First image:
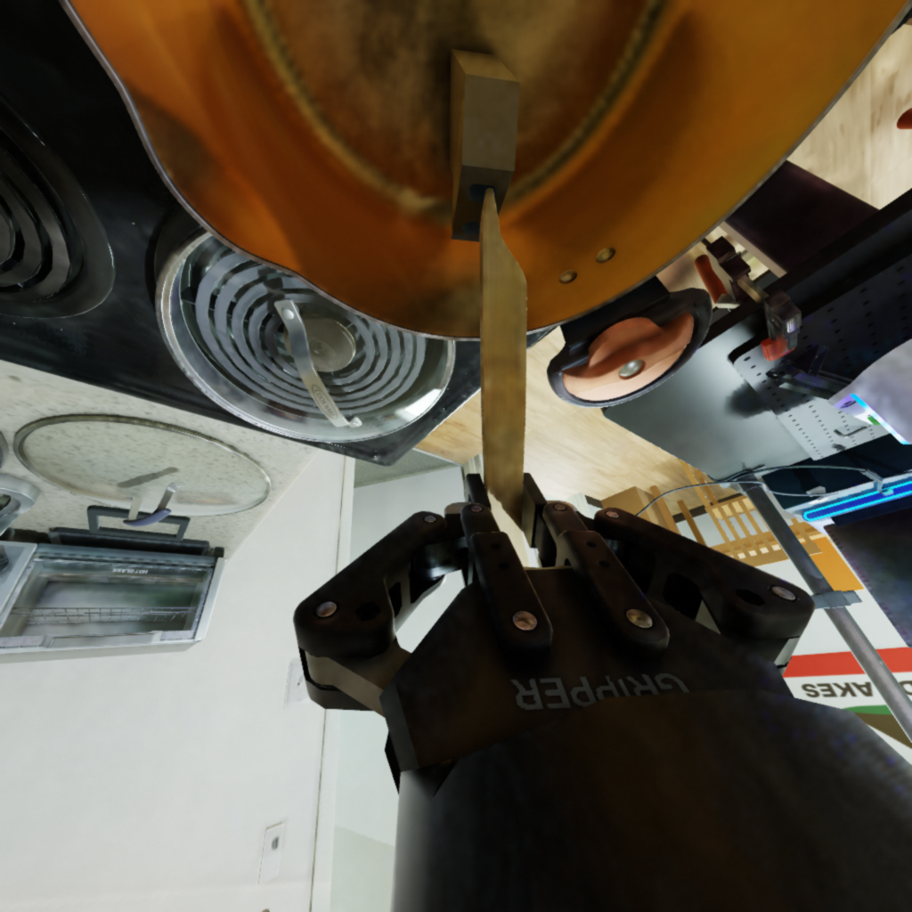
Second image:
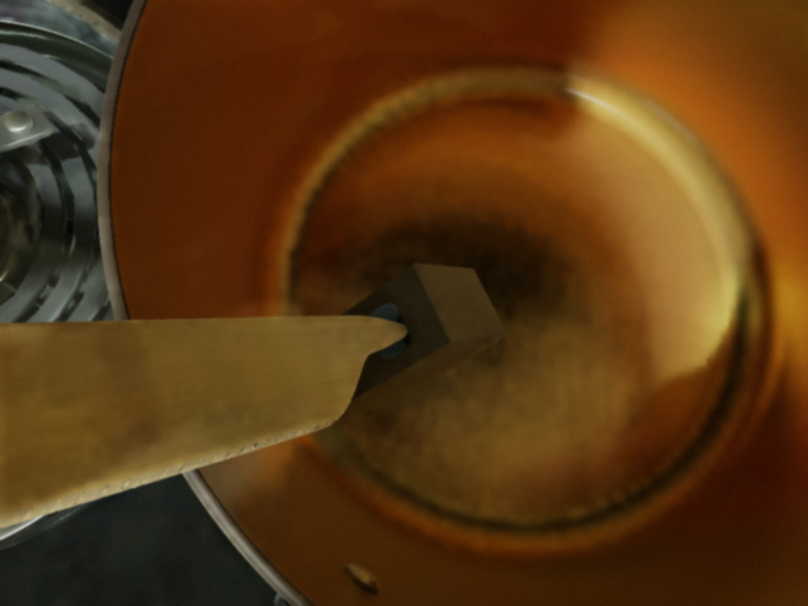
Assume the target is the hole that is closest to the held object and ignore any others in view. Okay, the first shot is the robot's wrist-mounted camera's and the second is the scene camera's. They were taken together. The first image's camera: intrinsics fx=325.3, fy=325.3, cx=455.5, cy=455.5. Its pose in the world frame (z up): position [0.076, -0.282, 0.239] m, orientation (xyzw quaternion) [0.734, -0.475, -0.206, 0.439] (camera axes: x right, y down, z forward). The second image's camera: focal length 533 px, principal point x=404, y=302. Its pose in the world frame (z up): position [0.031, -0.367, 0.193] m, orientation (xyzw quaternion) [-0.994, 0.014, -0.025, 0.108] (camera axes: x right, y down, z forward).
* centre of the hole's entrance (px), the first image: x=482, y=193
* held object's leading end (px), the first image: x=489, y=191
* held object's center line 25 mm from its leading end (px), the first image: x=489, y=244
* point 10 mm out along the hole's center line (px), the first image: x=481, y=215
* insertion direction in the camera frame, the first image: [0.05, -0.99, -0.10]
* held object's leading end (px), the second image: x=399, y=332
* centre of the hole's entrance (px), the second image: x=387, y=330
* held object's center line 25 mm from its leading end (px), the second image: x=345, y=338
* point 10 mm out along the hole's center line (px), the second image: x=364, y=332
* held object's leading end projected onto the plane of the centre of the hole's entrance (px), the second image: x=402, y=332
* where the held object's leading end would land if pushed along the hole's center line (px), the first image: x=489, y=187
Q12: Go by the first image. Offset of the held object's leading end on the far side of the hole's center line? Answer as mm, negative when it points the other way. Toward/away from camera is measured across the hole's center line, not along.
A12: -4
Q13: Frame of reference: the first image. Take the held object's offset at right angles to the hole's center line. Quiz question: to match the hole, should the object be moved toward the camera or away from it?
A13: Away from it
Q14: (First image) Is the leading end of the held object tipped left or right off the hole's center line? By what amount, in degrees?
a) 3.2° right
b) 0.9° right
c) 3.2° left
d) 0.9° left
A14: c
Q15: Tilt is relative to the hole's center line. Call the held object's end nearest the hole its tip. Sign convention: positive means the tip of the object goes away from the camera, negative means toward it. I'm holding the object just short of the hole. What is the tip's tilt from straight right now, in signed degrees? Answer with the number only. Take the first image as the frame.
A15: 4.8
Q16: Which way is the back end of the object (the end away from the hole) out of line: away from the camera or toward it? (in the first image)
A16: Toward it
